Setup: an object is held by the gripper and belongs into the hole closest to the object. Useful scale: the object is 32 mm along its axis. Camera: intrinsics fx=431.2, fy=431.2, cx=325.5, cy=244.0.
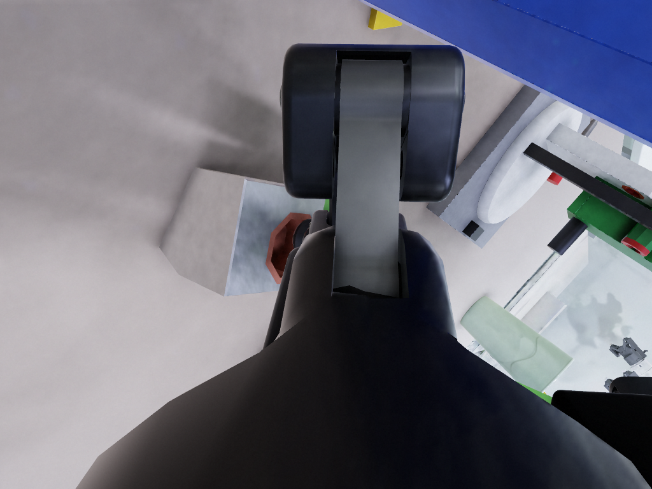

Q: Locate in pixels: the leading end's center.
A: [303, 236]

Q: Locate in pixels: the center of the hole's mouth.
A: [293, 248]

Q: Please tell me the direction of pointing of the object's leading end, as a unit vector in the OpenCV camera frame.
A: [-0.73, -0.23, 0.64]

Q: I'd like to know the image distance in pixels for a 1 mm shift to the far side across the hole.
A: 1.5

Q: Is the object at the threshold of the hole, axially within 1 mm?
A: Yes

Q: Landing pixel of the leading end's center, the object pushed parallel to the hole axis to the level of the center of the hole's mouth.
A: [302, 236]

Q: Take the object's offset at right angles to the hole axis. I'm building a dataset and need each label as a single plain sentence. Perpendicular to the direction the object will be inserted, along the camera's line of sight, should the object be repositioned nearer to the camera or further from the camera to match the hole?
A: It should be repositioned nearer to the camera.

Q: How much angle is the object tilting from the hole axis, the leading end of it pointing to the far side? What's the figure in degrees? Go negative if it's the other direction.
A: 4

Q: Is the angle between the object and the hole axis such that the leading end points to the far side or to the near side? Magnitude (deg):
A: 4 degrees to the far side
